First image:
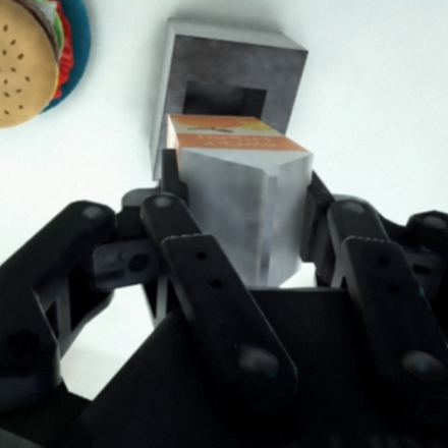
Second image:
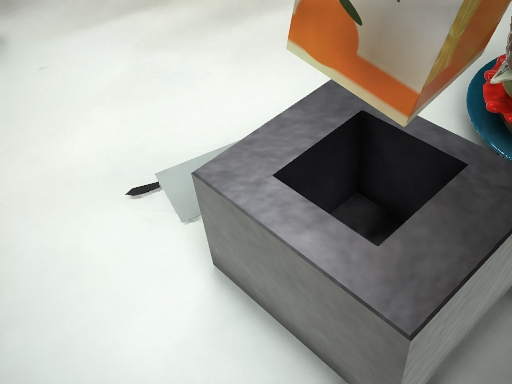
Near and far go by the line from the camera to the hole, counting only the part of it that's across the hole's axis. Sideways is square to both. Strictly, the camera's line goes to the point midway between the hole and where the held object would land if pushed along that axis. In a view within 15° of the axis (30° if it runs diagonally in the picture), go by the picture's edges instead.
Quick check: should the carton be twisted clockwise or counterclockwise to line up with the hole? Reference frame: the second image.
clockwise
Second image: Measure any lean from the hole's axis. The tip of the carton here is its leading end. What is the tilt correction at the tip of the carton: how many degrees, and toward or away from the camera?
4.9° toward the camera
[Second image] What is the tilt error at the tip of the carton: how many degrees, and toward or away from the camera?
4.9° away from the camera
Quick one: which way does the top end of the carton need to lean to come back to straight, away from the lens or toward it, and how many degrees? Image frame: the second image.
Away from the lens, 4.9°
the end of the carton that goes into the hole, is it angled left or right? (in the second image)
left
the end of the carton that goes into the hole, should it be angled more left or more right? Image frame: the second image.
right
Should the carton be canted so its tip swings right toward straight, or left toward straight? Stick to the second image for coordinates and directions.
Right
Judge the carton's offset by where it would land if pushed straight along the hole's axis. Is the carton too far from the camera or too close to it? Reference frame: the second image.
Too far from the camera, by 11.2 mm.
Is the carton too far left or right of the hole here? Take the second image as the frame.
right
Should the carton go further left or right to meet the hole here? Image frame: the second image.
left
